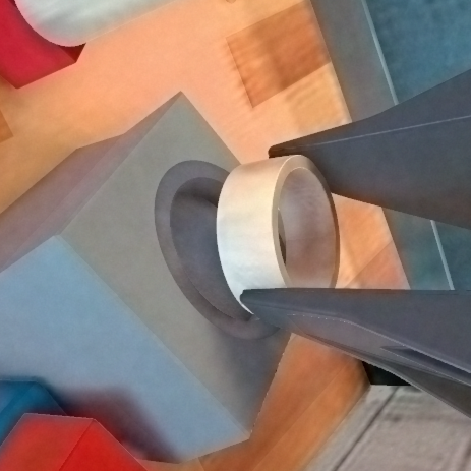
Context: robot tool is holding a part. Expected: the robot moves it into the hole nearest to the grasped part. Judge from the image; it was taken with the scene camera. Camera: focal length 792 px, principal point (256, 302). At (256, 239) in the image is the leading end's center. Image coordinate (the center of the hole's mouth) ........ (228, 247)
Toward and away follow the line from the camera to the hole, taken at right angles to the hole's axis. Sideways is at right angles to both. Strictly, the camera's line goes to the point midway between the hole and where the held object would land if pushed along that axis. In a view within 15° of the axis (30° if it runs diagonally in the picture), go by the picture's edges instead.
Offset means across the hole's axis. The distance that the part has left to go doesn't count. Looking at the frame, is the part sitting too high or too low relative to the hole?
Too low
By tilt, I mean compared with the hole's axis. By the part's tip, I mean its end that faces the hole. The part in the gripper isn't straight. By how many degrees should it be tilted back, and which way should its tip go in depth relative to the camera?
3°, tip away from the camera
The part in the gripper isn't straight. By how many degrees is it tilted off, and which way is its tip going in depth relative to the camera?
3°, tip toward the camera
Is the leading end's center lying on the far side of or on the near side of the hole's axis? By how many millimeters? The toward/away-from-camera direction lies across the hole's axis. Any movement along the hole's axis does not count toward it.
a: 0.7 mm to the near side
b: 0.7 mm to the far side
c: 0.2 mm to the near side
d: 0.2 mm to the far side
a
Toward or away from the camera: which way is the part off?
Toward the camera
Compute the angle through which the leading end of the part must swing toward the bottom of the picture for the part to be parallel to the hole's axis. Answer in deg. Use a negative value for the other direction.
19
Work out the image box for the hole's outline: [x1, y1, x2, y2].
[169, 177, 280, 321]
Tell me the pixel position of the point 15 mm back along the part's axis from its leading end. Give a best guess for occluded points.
(308, 233)
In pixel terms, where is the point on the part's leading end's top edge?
(240, 164)
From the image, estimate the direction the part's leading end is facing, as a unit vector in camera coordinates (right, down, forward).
[-0.87, 0.07, 0.49]
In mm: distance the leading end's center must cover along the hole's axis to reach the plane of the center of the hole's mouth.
9.5 mm
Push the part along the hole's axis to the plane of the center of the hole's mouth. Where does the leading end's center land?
(230, 254)
